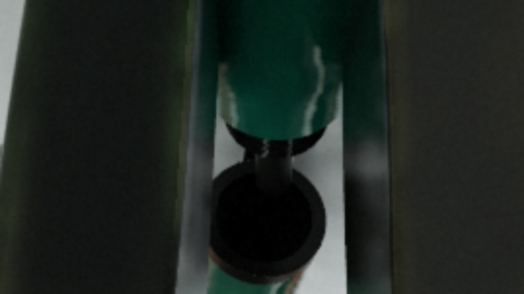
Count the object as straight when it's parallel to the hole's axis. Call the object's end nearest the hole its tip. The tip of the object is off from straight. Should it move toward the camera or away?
toward
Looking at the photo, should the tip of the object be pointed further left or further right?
It should be pointed further left.
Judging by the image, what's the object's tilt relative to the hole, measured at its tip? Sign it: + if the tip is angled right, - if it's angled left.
5.3°
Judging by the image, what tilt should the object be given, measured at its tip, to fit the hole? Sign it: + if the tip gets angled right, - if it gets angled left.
-5.3°
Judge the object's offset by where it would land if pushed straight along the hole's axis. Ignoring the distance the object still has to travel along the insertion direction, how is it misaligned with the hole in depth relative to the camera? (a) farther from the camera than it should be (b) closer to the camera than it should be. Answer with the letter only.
a
